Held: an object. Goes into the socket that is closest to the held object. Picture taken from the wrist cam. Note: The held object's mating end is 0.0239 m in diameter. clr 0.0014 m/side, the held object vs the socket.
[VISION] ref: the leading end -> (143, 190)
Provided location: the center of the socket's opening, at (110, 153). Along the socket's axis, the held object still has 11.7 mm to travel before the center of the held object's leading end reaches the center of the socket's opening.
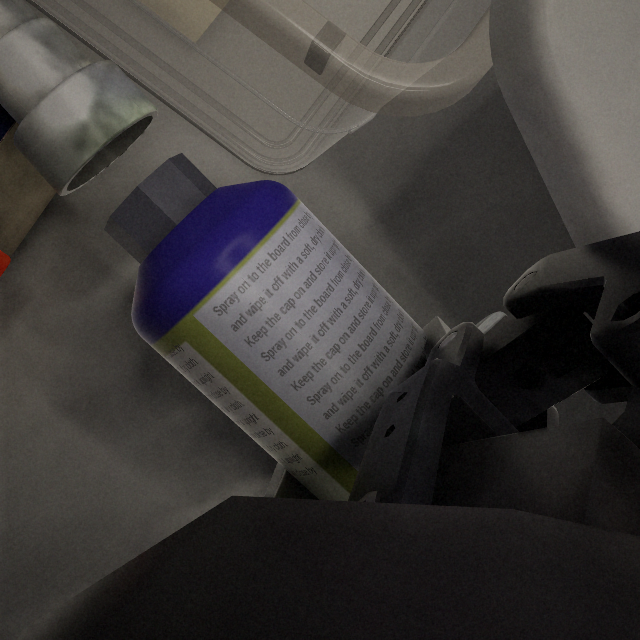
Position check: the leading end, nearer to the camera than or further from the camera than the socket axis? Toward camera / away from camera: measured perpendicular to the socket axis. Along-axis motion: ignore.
Nearer
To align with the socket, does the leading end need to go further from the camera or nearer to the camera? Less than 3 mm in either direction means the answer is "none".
Further
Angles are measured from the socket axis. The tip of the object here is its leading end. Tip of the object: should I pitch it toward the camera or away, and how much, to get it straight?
Toward, 4°
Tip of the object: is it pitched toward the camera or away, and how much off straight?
Away, 4°
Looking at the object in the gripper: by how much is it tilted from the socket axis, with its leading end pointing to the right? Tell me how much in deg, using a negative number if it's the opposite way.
-3
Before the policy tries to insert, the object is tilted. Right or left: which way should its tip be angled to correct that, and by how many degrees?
Right, 3 degrees
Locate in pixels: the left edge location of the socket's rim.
(67, 191)
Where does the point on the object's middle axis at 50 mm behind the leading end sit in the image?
(291, 336)
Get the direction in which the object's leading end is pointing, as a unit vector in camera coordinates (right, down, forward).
[-0.69, -0.69, -0.21]
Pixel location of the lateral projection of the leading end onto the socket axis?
(145, 191)
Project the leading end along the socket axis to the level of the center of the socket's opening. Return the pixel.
(106, 151)
